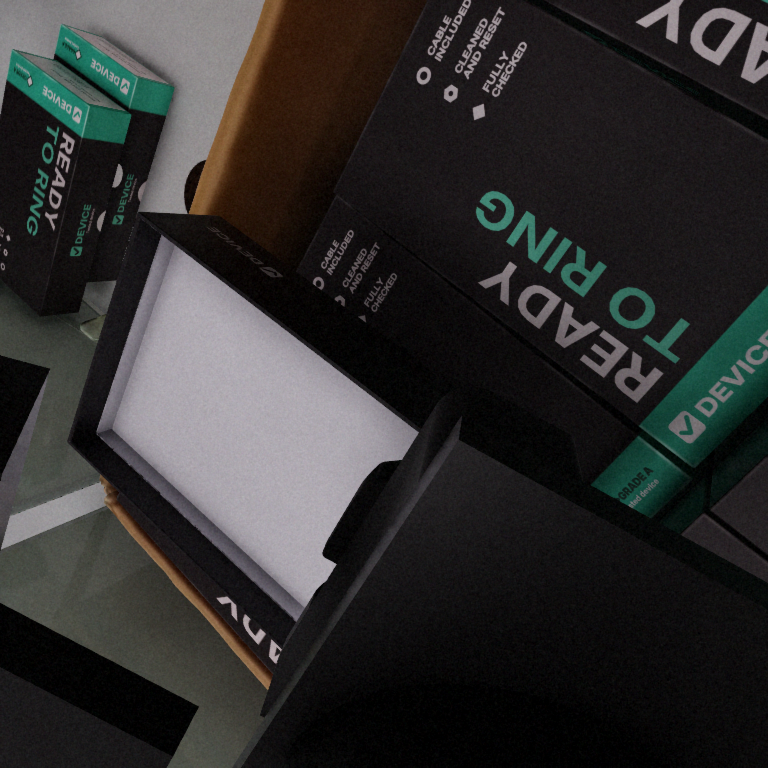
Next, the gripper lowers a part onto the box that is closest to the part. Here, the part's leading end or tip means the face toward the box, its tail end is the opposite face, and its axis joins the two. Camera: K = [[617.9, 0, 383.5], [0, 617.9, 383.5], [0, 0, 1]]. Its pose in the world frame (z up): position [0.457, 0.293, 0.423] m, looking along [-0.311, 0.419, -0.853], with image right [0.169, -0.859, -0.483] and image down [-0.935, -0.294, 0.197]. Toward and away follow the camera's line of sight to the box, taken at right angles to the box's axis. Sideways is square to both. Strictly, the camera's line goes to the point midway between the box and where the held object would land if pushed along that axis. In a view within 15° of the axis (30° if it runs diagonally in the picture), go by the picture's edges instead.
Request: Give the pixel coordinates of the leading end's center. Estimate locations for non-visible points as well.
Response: (355, 469)
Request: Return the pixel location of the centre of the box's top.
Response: (432, 409)
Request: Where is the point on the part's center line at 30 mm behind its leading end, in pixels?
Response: (309, 499)
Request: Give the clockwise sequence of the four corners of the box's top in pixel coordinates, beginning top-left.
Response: (335, 191), (695, 479), (531, 631), (247, 360)
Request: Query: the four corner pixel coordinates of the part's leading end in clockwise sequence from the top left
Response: (219, 214), (678, 548), (498, 736), (144, 417)
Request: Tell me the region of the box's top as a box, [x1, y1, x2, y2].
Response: [247, 191, 695, 631]
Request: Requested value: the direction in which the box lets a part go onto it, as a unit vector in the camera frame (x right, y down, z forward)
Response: [0.48, -0.20, 0.85]
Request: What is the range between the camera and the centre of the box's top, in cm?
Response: 28.9 cm
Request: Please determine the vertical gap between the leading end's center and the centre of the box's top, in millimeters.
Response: 72 mm
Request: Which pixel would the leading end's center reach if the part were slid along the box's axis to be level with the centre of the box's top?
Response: (436, 420)
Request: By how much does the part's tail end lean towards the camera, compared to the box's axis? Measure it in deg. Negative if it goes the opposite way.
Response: 1.2
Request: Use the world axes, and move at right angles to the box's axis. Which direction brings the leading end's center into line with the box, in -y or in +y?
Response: +y
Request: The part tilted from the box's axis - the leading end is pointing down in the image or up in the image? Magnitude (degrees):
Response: Up, 1.0°
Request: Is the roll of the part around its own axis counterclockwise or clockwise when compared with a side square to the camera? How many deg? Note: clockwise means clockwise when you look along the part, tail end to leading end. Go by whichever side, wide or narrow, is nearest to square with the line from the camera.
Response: Counterclockwise, 22.4°
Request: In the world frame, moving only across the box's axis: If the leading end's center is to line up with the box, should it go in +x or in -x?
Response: +x
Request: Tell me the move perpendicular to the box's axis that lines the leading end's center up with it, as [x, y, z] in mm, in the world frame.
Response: [4.7, 2.8, 0.0]
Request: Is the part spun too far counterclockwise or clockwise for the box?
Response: Counterclockwise
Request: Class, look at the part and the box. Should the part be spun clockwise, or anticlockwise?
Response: clockwise
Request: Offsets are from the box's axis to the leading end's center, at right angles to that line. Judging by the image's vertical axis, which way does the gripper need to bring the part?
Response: Up
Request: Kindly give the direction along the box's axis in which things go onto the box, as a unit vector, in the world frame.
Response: [0.00, 0.00, -1.00]
